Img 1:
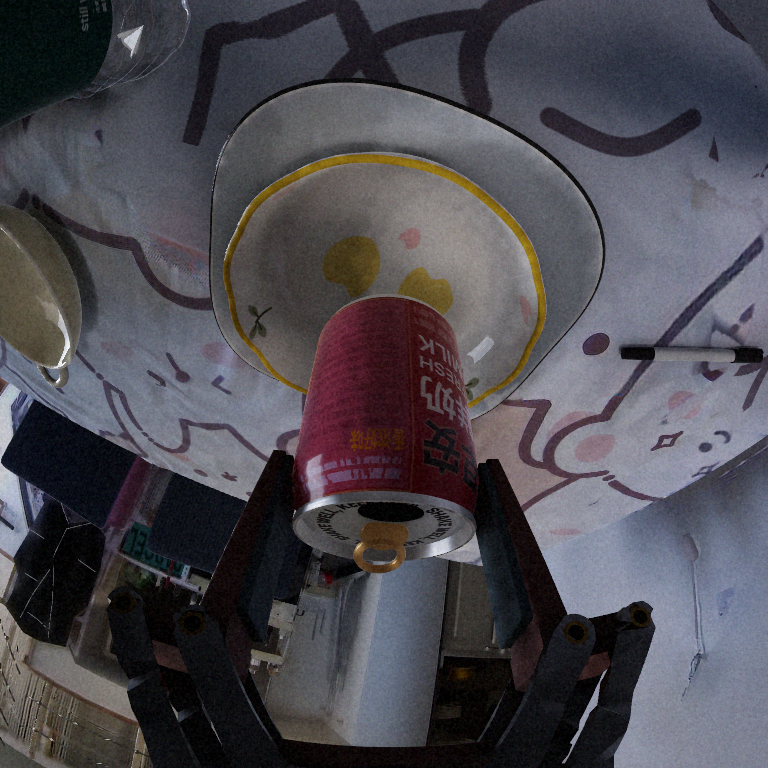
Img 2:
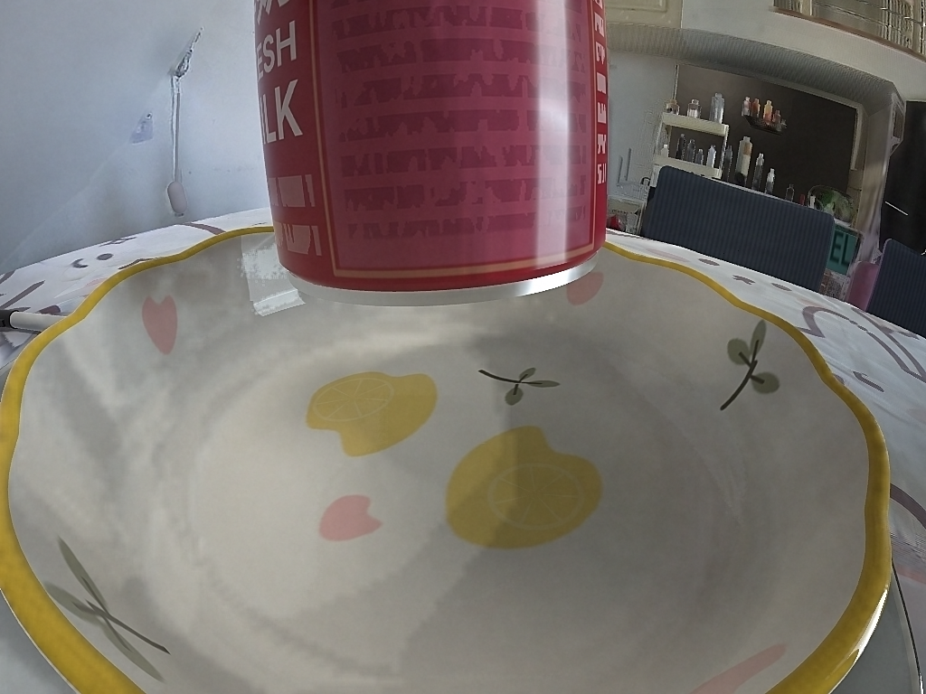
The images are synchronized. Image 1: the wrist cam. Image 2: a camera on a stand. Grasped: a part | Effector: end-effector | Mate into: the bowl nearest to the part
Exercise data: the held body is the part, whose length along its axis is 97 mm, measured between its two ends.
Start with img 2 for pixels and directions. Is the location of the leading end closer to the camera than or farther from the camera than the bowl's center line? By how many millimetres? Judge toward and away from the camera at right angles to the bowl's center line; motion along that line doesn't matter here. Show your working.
Img 2: leading end at (442, 250), bowl at (453, 298)
Img 1: leading end at (387, 349), bowl at (377, 319)
Let g be the gap along the axis, d the offset away from img 2's camera, and s the offset to the right in img 2
s ≈ -2.8 mm
In img 2 it looks 9.5 mm out along the axis: 0.94 g + 0.35 d + 0.01 s = 9.5
In img 1 it looks 12.4 mm out along the axis: 0.64 g + 0.7 d + 0.31 s = 12.4
Solving: g = 4.7 mm, d = 14.7 mm
So: farther, 14.7 mm
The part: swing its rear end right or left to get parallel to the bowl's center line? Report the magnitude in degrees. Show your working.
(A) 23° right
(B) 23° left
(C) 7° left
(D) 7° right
Leading end at (442, 250)
30 mm back along its center line: (433, 101)
If it were straight, that would be at (454, 101)
The difference has a component of 20.6 px left
At about 5.29 px/mm, that's 20.6 / 5.29 = 3.9 mm
Its rear end leans asin(3.9 / 30) = 7° that way, so its leading end points right
So: D
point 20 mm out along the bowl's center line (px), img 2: (463, 184)
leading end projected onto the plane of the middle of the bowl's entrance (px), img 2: (440, 272)
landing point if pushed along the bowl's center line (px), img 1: (389, 342)
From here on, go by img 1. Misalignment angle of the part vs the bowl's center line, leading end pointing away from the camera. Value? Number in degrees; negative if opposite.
+3
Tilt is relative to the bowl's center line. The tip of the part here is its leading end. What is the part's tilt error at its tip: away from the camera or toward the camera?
The tip is off by 3° away from the camera.
